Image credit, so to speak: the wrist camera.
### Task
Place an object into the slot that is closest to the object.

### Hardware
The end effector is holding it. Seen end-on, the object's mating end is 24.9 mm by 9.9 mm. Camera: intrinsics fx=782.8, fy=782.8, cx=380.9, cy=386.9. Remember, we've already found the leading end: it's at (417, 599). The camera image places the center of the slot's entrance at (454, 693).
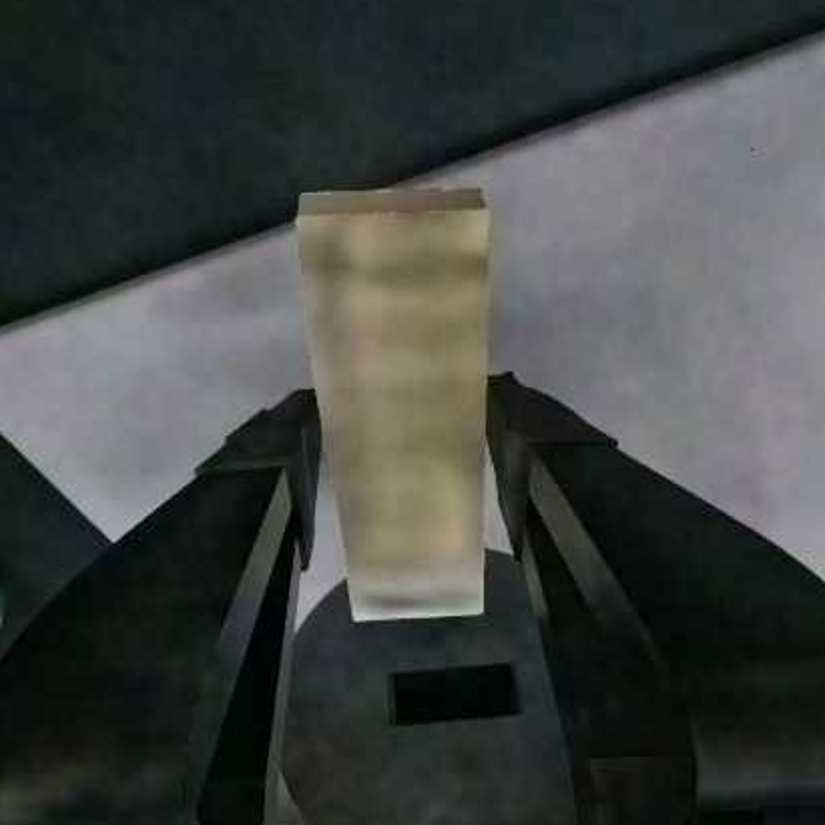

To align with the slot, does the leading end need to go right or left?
Right
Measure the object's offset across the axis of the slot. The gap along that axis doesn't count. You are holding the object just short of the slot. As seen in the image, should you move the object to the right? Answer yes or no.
Yes
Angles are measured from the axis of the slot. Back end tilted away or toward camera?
away
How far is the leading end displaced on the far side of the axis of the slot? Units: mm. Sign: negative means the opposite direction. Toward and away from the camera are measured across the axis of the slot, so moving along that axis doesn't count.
5
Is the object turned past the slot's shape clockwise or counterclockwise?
clockwise
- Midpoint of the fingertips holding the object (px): (401, 391)
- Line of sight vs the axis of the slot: 26°
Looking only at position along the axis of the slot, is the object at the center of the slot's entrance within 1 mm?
No
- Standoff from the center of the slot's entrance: 28 mm
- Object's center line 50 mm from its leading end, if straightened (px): (403, 413)
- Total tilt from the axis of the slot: 11°
